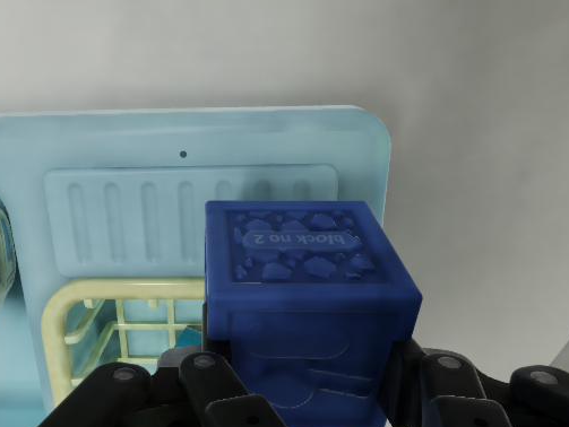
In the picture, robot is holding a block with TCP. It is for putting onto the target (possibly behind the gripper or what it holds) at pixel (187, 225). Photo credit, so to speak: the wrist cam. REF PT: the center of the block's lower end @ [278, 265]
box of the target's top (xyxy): [39, 162, 339, 279]
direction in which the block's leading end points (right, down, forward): [0.02, -0.55, 0.83]
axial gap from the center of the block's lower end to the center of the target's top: 38.8 mm
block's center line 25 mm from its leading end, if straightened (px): [284, 296]
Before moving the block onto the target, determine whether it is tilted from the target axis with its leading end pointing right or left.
left
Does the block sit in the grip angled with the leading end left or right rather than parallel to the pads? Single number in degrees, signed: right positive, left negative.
0
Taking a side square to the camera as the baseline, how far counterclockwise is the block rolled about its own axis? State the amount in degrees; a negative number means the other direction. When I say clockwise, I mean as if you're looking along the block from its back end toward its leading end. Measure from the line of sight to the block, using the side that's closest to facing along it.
-16
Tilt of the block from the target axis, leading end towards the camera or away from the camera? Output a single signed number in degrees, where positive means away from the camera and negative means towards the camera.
-11
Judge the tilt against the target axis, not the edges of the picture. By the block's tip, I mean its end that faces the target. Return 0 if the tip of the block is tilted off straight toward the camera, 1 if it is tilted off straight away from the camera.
0
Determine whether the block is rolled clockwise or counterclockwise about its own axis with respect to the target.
clockwise
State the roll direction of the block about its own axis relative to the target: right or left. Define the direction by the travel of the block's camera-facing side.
right
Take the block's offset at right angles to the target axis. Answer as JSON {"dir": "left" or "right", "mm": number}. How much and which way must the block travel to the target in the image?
{"dir": "left", "mm": 36.4}
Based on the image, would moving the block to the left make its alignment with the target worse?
No
